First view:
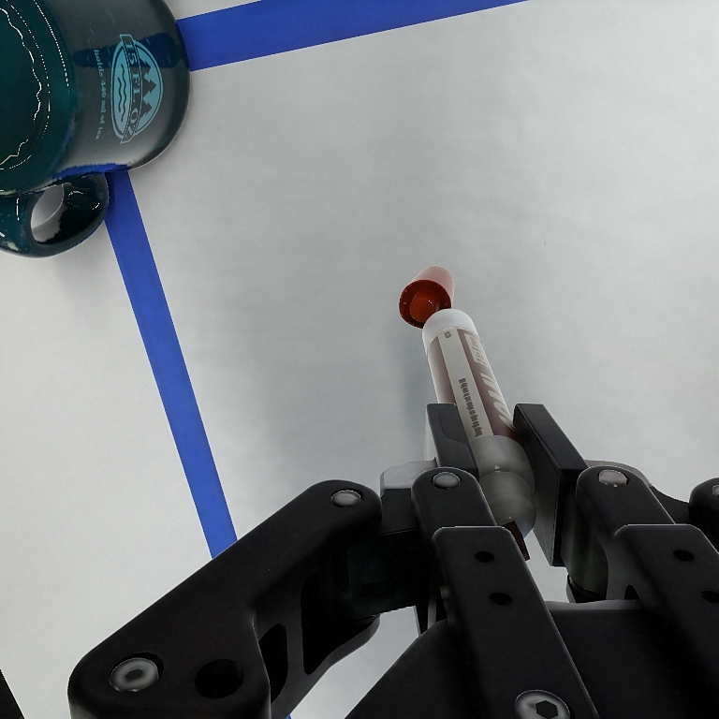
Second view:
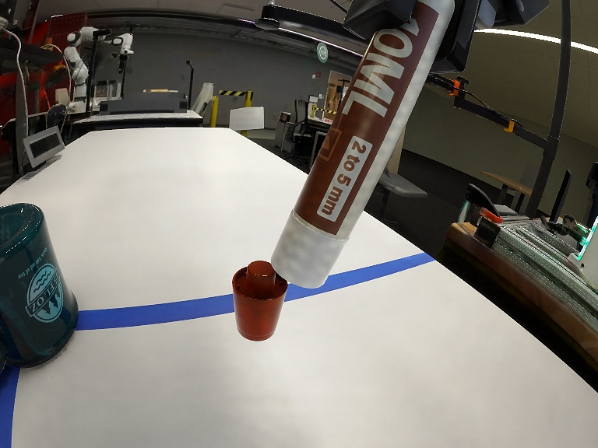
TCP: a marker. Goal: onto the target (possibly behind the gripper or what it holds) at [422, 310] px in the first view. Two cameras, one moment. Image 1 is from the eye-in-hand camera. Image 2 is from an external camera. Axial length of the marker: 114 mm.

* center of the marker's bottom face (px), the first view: (448, 332)
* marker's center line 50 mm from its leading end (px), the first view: (470, 403)
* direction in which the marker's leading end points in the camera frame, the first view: [-0.01, -0.42, 0.91]
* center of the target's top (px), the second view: (261, 267)
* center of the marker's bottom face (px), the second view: (297, 269)
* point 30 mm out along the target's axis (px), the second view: (272, 175)
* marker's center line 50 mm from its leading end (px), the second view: (375, 110)
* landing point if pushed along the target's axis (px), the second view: (296, 278)
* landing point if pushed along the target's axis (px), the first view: (449, 329)
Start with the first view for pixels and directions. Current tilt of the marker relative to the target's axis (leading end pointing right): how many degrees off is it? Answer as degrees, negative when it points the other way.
-14
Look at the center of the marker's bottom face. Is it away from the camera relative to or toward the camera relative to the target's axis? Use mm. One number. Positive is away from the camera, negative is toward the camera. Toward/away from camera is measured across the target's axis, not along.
2.6
